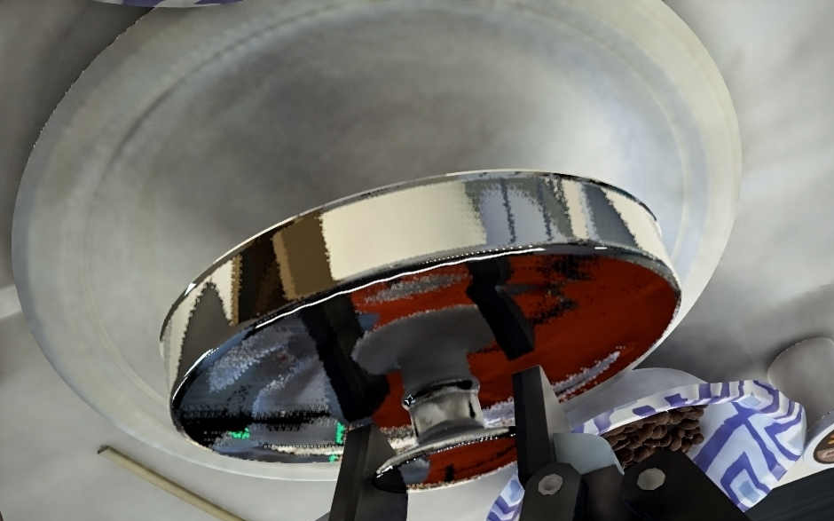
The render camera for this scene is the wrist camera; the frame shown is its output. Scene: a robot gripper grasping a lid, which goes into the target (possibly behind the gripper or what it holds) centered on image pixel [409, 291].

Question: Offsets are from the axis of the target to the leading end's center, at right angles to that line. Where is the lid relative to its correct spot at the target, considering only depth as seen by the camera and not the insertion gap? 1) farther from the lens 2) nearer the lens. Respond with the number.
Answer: 2
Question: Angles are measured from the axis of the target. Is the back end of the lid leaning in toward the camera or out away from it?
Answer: away
